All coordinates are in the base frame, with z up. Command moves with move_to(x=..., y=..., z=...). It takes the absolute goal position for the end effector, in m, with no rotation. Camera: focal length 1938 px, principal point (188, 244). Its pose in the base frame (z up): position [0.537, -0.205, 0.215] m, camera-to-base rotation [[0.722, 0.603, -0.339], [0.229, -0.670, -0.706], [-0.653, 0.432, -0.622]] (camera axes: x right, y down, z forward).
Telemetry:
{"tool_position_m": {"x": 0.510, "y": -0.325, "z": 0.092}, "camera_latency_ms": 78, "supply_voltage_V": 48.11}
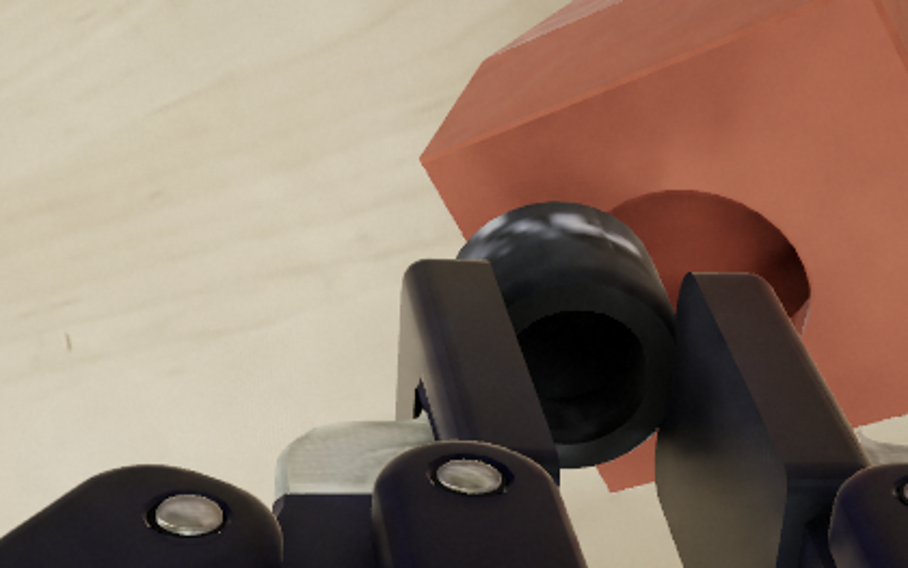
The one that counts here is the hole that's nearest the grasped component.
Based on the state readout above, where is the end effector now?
{"x": 0.510, "y": -0.325, "z": 0.092}

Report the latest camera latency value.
78 ms

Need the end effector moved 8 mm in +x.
move_to(x=0.518, y=-0.325, z=0.092)

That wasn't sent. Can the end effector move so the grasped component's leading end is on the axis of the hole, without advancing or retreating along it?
move_to(x=0.522, y=-0.326, z=0.089)
